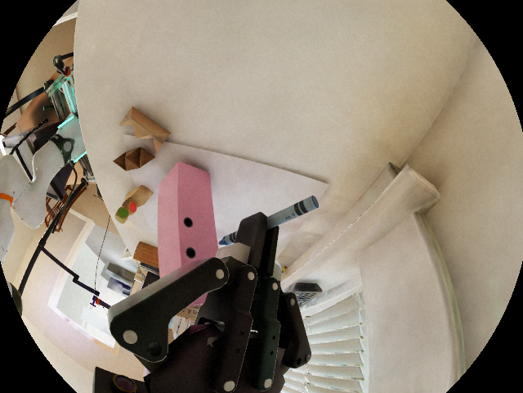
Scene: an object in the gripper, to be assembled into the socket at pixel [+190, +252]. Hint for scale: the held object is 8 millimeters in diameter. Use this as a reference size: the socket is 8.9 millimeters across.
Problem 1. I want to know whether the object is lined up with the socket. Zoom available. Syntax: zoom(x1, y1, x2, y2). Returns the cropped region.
zoom(170, 190, 270, 290)
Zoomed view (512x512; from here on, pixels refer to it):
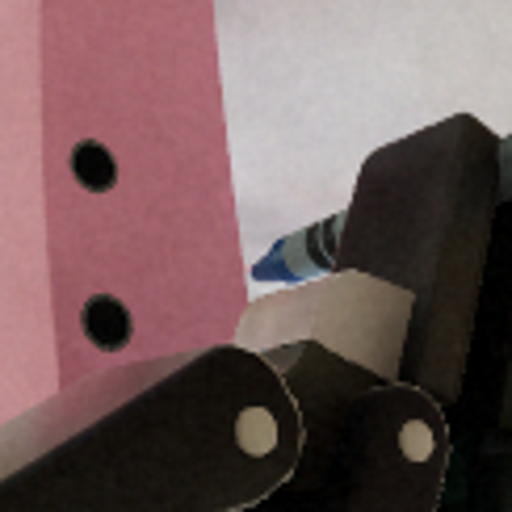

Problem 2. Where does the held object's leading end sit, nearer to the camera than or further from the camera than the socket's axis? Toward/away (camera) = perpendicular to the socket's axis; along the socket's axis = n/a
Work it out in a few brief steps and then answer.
Leading end at [254, 275], socket at [107, 322]
Gap along the axis ≈ 29.3 mm
Pushed straight in, it lands at [160, 312]
Its miss has a component of 52.7 px further from the camera
Scale that way ≈ 4.34 px/mm
Offset = 52.7 / 4.34 = 12.1 mm
Answer: further

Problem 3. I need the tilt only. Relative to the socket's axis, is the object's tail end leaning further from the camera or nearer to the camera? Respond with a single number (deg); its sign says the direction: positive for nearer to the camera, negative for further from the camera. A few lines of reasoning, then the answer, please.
Leading end at [254, 275]
10 mm back along its center line: [290, 260]
If it were straight, that would be at [292, 259]
The difference has a component of 2.1 px nearer to the camera
At about 4.4 px/mm, that's 2.1 / 4.4 = 0.5 mm
Its tail end leans asin(0.5 / 10) = 3° that way, so its leading end points further from the camera
Answer: 3

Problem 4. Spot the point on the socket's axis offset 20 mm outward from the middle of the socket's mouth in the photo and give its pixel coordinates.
[166, 298]

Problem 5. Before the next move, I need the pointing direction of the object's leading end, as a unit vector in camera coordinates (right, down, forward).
[-0.74, 0.41, 0.54]

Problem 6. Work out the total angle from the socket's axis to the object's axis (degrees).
3 deg
